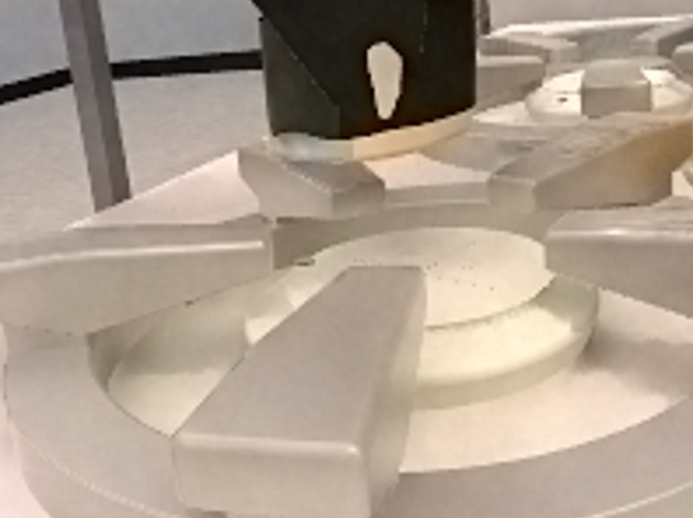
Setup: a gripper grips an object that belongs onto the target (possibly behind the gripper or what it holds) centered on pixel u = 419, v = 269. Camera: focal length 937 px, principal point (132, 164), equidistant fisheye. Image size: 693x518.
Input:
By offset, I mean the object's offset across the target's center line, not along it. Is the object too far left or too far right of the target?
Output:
left
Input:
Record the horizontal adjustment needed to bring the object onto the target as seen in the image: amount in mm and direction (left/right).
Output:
6 mm right
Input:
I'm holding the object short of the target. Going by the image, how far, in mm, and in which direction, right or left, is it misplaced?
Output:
6 mm, left
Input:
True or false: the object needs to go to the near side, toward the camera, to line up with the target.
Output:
True
